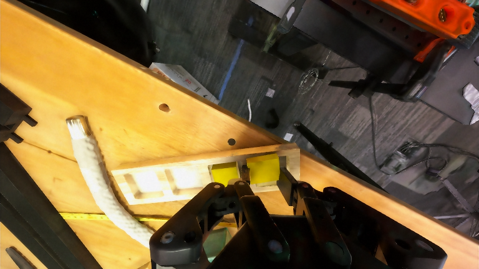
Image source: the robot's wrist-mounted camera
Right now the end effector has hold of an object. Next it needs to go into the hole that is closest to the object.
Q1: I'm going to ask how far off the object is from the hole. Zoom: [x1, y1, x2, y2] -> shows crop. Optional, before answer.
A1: [190, 100, 310, 220]
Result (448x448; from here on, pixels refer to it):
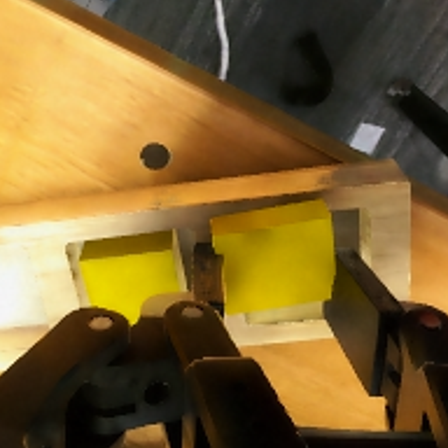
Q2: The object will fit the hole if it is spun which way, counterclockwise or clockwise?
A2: clockwise
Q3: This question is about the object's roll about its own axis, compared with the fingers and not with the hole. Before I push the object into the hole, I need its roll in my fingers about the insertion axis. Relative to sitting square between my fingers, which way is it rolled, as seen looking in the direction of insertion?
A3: Counterclockwise
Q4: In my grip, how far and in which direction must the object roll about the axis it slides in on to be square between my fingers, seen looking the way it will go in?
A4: 14° clockwise
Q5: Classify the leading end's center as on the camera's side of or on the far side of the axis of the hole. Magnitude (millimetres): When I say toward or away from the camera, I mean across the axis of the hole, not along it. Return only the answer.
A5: camera's side, 12.4 mm
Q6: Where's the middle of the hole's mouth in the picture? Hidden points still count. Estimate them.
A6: [304, 269]
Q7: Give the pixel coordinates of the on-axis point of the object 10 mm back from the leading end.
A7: [276, 267]
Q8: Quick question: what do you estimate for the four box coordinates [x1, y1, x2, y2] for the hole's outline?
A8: [231, 206, 372, 326]
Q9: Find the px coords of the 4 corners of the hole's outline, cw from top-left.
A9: [231, 221], [369, 206], [372, 314], [245, 326]
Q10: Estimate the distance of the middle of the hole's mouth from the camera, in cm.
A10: 18.0 cm
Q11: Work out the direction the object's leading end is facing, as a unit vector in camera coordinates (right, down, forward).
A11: [0.00, -0.34, 0.94]
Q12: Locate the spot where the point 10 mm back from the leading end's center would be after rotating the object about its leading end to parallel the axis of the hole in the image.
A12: [275, 268]
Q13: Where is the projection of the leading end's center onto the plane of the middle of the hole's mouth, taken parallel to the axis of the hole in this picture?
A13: [270, 240]
